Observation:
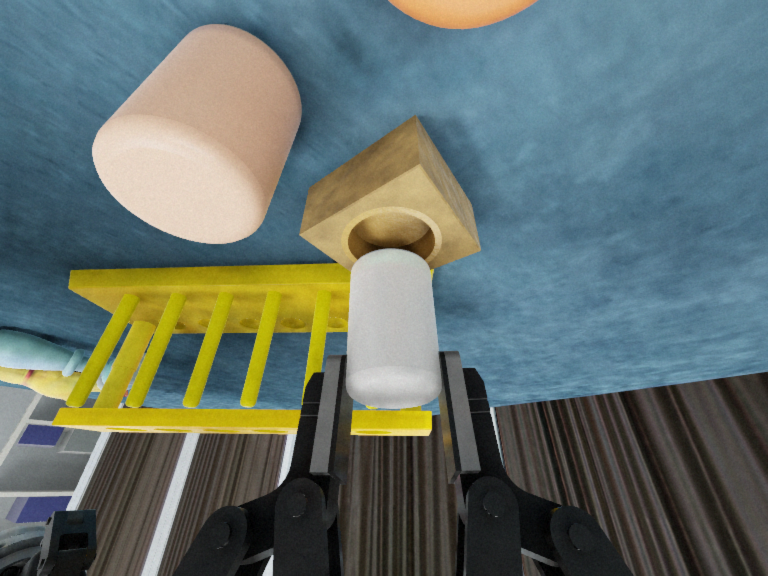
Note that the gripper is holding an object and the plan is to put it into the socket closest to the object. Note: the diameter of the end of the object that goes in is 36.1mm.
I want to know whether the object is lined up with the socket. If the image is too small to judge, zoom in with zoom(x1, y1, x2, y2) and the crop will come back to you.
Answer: zoom(270, 160, 540, 430)
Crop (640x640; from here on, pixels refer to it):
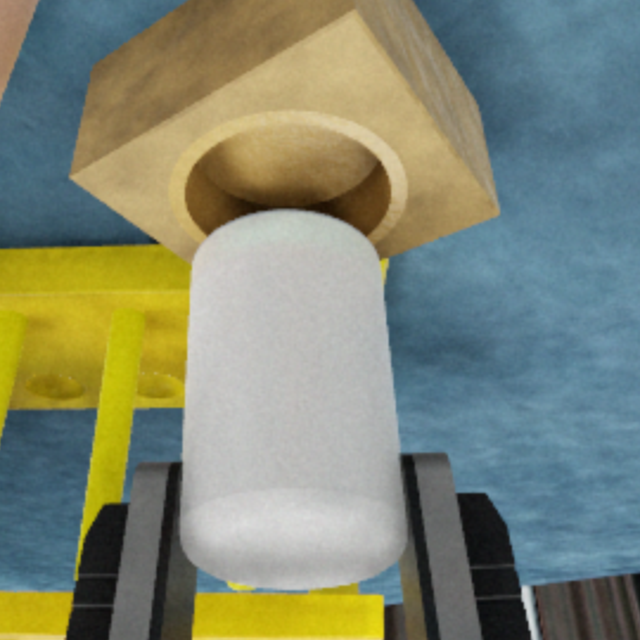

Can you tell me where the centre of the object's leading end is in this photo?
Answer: (285, 273)

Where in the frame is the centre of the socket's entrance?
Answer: (287, 200)

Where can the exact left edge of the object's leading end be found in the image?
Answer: (192, 274)

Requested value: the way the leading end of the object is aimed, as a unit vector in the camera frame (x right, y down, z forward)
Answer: [0.01, -0.80, 0.60]

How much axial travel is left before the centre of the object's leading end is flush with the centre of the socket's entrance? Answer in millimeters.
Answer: 5.5 mm

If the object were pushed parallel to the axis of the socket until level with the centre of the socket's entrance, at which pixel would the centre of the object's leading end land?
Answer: (285, 251)

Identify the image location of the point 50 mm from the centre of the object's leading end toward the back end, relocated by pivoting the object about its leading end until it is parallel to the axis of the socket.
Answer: (286, 539)

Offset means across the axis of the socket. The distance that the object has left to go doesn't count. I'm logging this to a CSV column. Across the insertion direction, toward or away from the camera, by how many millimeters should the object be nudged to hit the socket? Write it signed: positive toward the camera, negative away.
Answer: 15.0

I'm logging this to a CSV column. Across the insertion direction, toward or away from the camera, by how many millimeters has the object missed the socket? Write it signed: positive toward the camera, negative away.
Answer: -15.0

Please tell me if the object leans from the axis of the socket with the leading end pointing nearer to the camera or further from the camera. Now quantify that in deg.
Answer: Further, 4 degrees

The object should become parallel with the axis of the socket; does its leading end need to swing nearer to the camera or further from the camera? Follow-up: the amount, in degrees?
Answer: Nearer, 4 degrees
